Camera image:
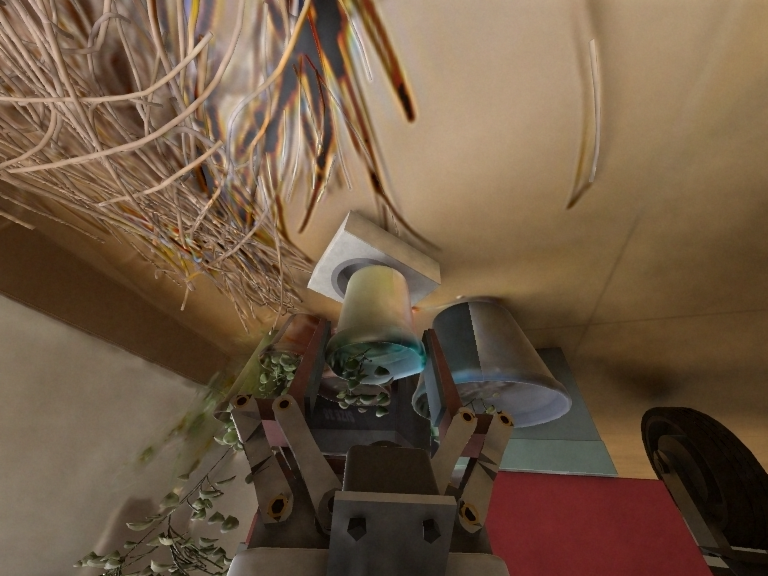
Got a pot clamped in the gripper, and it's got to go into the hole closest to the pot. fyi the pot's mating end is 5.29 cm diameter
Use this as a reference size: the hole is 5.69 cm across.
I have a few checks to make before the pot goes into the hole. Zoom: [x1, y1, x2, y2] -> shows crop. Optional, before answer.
[250, 200, 570, 520]
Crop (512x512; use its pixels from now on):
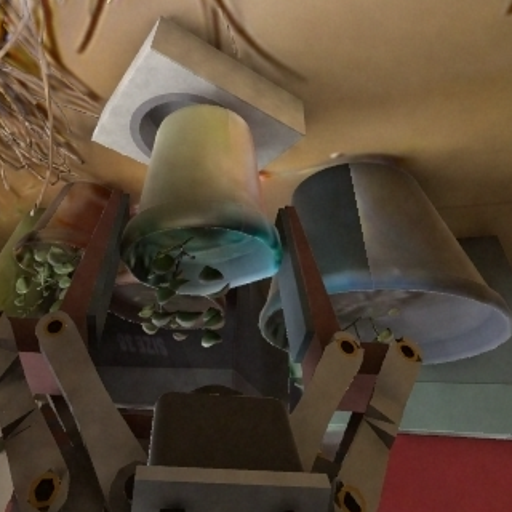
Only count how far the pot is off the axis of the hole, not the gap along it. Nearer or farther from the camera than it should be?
nearer
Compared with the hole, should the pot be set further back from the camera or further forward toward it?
Further back
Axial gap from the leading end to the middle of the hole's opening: 15 mm
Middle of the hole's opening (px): (186,136)
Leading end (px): (204,135)
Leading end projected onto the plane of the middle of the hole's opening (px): (207,116)
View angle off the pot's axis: 47.4 degrees
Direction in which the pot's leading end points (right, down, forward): [0.00, -0.74, 0.67]
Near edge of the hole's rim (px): (191,101)
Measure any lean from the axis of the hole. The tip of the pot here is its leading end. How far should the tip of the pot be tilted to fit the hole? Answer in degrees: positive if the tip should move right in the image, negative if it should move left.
+5.0°
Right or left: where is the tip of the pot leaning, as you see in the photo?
left
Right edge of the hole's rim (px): (233,144)
